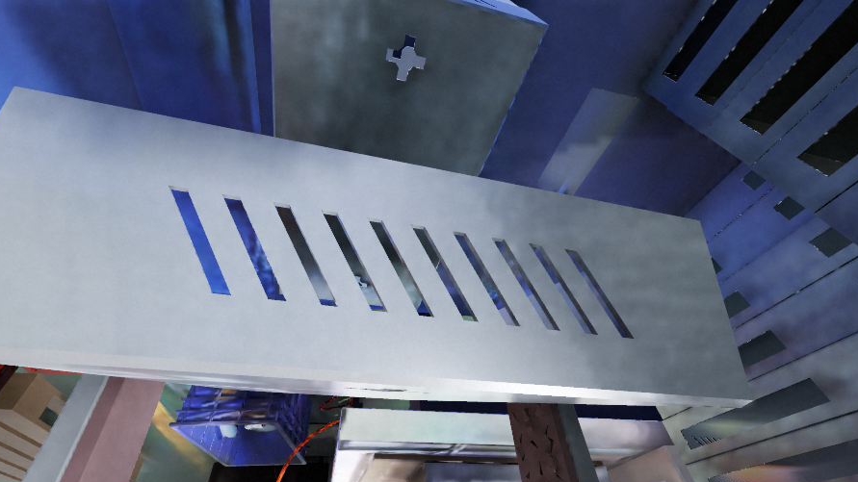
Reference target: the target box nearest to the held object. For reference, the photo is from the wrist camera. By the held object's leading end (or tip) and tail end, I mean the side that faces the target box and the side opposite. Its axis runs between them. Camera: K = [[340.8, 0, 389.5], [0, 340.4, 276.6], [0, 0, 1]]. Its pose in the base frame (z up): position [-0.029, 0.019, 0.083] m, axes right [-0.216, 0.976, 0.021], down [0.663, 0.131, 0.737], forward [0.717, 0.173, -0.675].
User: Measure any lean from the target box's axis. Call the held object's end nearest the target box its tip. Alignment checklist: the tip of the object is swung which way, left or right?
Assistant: right
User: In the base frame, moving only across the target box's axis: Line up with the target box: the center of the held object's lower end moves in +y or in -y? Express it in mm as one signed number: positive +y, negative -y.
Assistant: 6.6
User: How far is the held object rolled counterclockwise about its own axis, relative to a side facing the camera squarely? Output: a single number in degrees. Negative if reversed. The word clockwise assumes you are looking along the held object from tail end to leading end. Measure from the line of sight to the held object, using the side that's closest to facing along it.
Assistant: -6
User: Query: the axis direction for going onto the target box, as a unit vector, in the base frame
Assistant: [0.00, 0.00, -1.00]
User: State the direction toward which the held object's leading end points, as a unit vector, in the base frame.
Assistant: [-0.39, -0.01, -0.92]
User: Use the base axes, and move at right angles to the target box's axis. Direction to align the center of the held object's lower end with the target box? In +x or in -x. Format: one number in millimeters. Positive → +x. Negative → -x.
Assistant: -0.9
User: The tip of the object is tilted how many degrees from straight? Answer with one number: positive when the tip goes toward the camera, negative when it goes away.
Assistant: +23°
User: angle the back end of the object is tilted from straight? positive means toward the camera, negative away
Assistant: -23°
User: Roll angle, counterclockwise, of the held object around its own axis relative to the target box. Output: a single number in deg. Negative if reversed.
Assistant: -1
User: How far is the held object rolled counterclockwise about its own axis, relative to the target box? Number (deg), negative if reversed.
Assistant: -1
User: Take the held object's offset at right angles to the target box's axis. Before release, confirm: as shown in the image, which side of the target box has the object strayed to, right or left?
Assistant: Left
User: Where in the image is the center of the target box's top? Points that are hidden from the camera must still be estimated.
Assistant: [372, 201]
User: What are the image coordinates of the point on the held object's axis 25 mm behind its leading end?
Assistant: [344, 384]
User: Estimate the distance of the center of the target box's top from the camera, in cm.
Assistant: 17.0 cm
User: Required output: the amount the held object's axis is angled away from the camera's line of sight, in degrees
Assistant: 76°
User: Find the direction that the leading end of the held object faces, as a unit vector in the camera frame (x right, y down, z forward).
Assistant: [0.05, -0.94, 0.34]
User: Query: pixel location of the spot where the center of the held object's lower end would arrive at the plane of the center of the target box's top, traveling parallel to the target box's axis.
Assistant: [358, 200]
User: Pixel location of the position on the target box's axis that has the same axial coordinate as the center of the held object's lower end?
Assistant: [369, 311]
